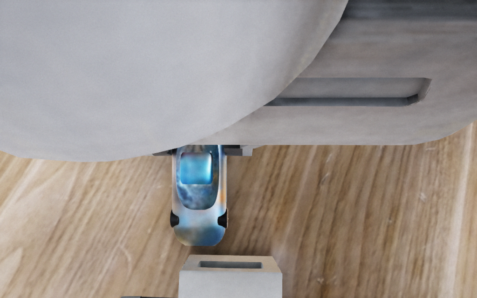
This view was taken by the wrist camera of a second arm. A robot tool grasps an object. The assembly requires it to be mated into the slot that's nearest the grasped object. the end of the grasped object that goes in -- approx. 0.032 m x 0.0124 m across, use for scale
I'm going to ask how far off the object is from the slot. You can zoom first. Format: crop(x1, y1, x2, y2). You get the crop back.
crop(70, 88, 280, 298)
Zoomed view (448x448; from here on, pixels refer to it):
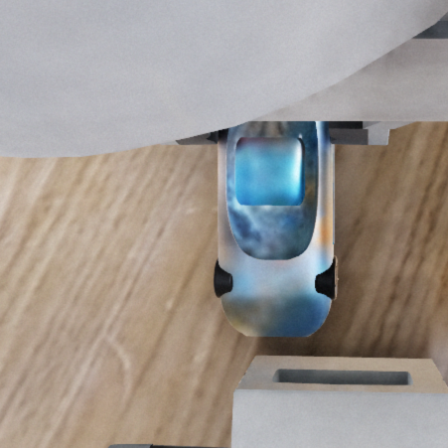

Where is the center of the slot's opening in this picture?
(343, 377)

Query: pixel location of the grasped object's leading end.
(277, 336)

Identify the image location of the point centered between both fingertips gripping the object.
(277, 118)

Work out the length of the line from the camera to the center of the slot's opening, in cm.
16.8 cm

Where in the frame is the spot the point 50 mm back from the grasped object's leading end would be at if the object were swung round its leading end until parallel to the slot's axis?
(284, 148)

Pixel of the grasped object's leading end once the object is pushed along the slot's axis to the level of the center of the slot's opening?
(276, 358)

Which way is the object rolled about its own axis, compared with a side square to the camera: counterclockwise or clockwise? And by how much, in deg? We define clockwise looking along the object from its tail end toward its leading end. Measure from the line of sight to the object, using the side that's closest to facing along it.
Clockwise, 9°

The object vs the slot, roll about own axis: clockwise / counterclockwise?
Clockwise

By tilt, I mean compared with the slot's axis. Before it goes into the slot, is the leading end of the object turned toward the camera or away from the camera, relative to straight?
away

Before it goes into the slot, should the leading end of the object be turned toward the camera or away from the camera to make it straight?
toward

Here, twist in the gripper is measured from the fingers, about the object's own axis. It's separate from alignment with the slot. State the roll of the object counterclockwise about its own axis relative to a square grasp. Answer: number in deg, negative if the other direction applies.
-2

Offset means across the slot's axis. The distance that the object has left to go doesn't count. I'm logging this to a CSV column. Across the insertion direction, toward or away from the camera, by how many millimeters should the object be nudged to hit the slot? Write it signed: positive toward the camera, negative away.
18.1

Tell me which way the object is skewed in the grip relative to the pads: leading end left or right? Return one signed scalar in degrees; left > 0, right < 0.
0

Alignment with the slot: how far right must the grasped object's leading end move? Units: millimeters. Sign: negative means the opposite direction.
16.8

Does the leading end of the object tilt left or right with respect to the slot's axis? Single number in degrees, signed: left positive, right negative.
-2

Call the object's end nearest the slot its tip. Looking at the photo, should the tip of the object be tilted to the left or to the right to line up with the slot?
To the left.
